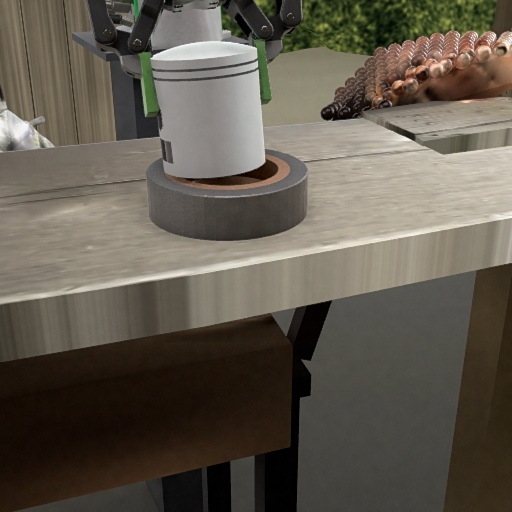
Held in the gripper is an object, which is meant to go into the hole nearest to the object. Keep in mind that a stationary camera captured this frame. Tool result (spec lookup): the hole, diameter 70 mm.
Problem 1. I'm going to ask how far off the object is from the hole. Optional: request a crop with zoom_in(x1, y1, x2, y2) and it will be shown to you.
zoom_in(70, 0, 330, 260)
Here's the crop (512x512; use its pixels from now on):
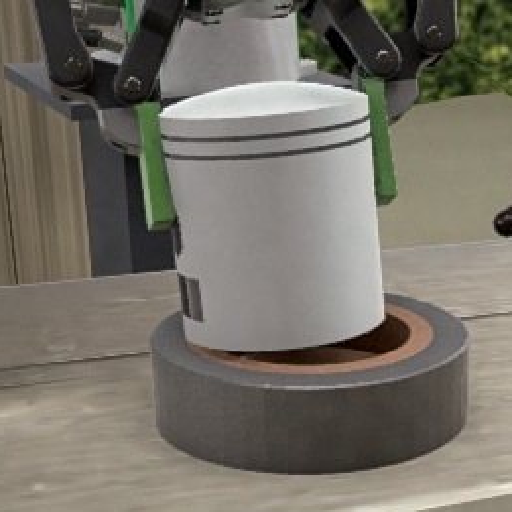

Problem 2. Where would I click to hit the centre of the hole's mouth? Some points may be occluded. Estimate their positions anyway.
(309, 332)

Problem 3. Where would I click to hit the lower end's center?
(285, 323)

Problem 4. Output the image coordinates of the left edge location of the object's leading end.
(185, 332)

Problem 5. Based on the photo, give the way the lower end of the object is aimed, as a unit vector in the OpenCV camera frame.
[0.08, 0.93, 0.36]

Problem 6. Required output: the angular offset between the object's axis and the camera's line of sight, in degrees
76 degrees

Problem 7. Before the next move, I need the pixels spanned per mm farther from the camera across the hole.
0.9

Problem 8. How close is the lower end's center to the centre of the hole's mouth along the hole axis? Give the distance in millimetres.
3.5 mm

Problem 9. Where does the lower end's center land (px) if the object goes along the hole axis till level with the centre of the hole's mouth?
(285, 333)

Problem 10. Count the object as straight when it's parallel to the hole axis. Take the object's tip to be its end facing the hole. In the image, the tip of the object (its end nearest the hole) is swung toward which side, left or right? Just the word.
right

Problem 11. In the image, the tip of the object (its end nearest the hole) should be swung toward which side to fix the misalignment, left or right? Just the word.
left

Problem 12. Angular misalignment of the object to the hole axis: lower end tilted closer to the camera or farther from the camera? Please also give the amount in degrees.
Closer, 4 degrees

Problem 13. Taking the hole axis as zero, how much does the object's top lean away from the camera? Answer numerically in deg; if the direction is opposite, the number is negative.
4

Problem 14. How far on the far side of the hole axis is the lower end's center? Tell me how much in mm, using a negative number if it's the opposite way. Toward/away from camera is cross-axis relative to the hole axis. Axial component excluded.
-0.7
